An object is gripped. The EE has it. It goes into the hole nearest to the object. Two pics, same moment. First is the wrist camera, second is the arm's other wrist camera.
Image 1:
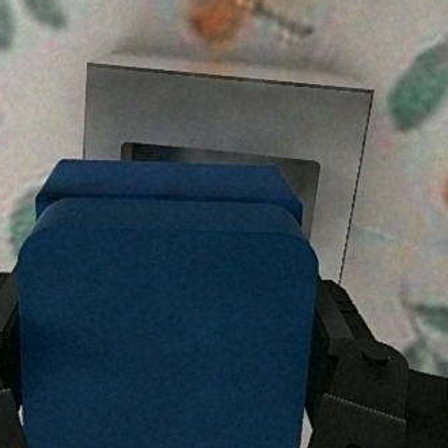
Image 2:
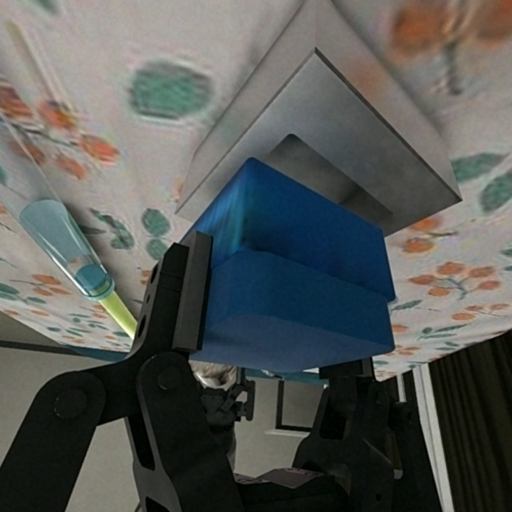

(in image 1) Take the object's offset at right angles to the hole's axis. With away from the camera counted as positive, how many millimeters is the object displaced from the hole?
-2.2 mm
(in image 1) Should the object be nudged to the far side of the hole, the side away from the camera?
Yes
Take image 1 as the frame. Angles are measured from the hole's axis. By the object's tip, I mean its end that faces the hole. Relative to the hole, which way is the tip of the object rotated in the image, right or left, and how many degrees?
Left, 4 degrees
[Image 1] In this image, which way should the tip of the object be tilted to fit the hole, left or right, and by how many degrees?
Right, 4 degrees
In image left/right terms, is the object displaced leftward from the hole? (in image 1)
Yes
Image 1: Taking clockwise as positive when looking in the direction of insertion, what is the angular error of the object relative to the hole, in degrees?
-3°
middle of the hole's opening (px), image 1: (211, 242)
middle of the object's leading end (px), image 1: (166, 261)
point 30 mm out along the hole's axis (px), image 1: (211, 287)
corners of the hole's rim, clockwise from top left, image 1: (121, 140), (322, 160), (294, 336), (110, 316)
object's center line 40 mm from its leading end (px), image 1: (164, 340)
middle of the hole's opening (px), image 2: (297, 214)
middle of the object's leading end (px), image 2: (274, 236)
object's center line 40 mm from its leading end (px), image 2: (273, 328)
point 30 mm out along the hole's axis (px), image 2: (294, 267)
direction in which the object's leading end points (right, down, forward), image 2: [0.01, -0.87, 0.49]
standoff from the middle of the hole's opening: 21.3 mm
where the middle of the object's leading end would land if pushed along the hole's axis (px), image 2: (278, 199)
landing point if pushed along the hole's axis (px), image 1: (171, 232)
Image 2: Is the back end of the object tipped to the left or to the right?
right
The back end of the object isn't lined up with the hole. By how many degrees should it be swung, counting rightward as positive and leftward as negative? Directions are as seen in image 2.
-4°
